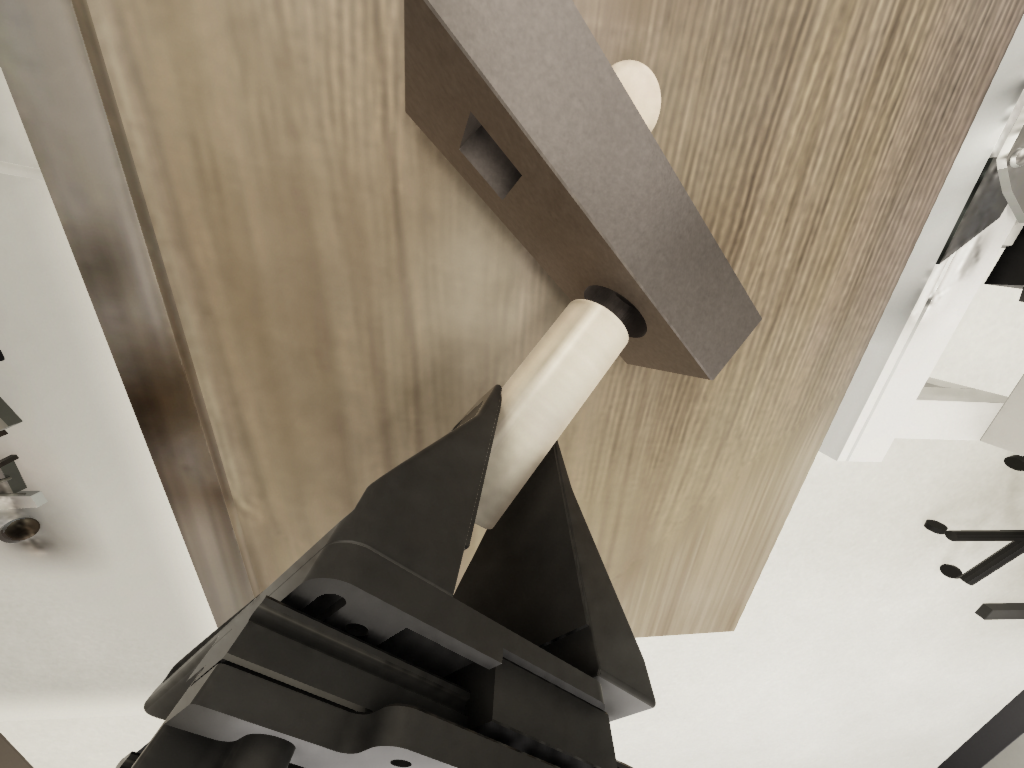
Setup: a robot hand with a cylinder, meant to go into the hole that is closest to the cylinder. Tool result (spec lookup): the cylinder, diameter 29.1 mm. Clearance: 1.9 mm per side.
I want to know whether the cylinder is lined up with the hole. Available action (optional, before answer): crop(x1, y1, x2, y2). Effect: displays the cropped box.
crop(420, 240, 730, 550)
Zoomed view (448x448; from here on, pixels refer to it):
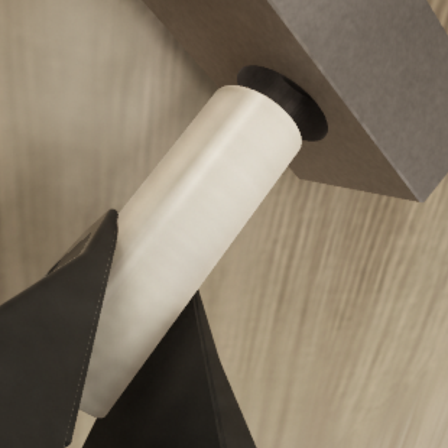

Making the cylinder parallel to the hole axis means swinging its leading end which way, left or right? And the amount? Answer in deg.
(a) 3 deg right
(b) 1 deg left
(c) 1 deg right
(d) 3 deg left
a

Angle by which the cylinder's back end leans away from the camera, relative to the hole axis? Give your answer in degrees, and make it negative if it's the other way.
-7

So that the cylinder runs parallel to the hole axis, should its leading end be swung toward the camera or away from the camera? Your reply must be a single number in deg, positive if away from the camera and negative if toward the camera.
-7

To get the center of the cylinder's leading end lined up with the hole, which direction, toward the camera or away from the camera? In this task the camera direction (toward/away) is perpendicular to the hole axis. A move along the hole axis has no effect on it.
away

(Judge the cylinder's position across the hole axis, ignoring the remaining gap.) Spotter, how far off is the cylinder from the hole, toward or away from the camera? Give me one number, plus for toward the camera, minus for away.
+7.1 mm
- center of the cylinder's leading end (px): [255, 122]
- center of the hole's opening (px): [280, 105]
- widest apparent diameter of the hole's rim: 108 px
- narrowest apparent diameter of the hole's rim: 48 px
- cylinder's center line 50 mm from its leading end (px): [151, 258]
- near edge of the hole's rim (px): [297, 84]
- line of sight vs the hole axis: 66 deg
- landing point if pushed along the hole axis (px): [281, 92]
